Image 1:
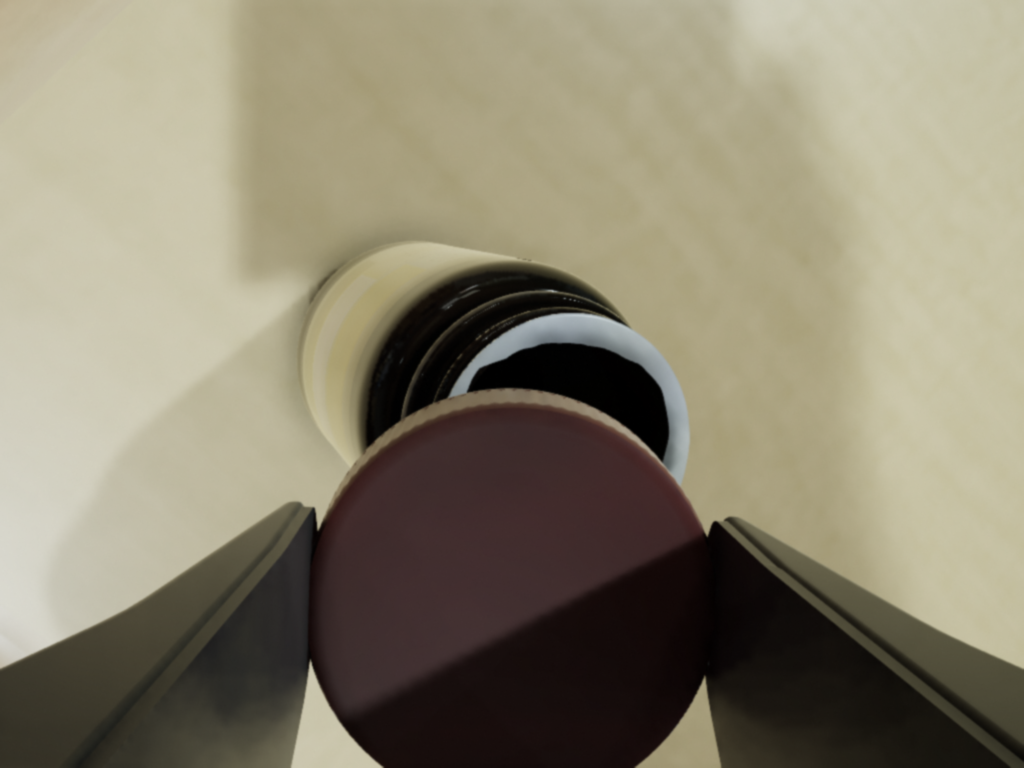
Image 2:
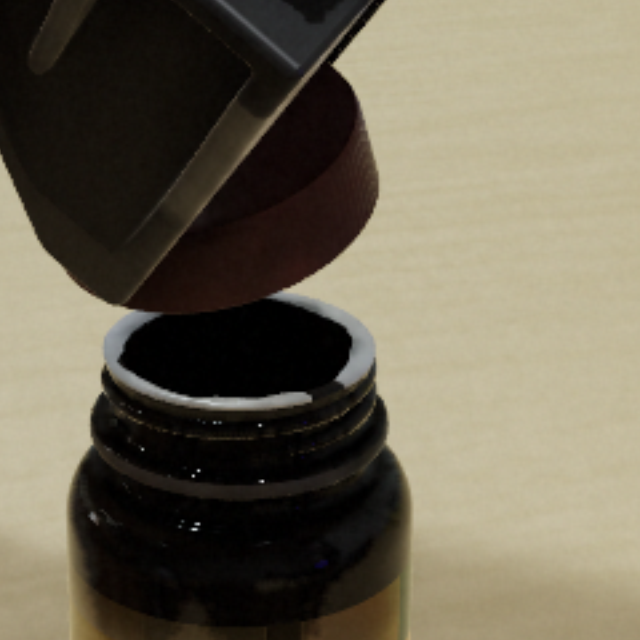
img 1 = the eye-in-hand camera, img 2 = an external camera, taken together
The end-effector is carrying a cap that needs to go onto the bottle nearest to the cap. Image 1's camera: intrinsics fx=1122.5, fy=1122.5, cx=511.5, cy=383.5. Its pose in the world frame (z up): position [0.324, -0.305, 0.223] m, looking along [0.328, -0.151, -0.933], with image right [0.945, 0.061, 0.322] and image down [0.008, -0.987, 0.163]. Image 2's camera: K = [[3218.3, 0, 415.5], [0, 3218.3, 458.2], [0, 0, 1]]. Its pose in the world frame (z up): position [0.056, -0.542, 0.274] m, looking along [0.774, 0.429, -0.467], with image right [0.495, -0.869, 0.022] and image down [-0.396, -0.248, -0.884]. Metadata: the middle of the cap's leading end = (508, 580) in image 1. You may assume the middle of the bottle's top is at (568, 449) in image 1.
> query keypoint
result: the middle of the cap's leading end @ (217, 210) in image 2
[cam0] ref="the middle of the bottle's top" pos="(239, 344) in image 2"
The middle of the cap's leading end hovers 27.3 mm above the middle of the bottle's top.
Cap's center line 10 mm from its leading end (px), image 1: (512, 607)
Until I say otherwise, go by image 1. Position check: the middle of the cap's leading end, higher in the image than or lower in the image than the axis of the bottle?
Lower
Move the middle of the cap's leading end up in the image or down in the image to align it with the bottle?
Up
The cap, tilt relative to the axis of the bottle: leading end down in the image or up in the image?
Down
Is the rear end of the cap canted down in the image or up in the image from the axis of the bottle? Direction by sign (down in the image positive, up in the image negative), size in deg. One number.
-5
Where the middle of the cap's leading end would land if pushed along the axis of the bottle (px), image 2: (219, 408)
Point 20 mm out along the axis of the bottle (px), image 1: (632, 487)
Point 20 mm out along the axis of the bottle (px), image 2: (238, 205)
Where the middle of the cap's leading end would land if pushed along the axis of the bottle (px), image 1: (440, 510)
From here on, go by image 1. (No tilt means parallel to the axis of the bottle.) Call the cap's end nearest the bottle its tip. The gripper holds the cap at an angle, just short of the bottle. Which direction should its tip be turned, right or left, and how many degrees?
Left, 16 degrees
